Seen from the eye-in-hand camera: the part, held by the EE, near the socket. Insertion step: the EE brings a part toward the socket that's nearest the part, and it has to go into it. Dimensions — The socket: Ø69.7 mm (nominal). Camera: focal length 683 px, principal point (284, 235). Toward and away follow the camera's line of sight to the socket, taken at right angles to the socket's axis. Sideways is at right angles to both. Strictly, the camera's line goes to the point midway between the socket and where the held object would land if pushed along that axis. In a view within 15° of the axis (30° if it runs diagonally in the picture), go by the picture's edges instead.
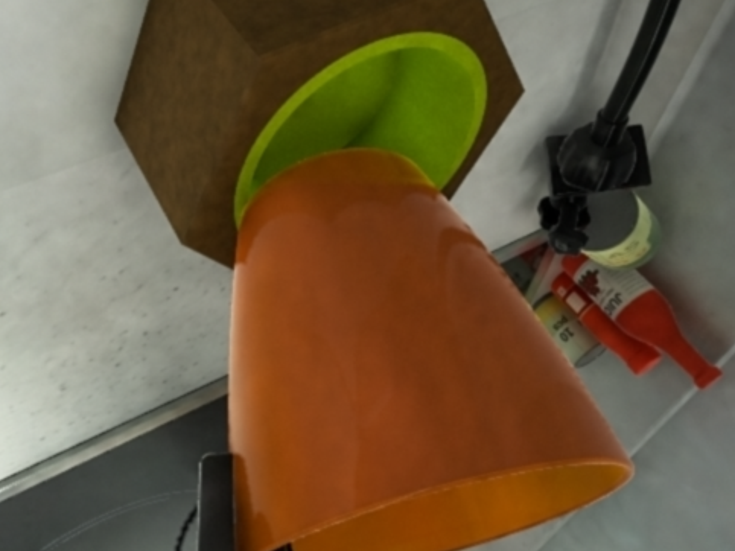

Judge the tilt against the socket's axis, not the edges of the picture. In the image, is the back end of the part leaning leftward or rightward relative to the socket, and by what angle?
Leftward, 16°
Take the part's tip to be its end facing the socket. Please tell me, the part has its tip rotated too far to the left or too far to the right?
Too far to the right.
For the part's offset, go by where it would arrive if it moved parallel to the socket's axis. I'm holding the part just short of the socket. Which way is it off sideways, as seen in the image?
Left.
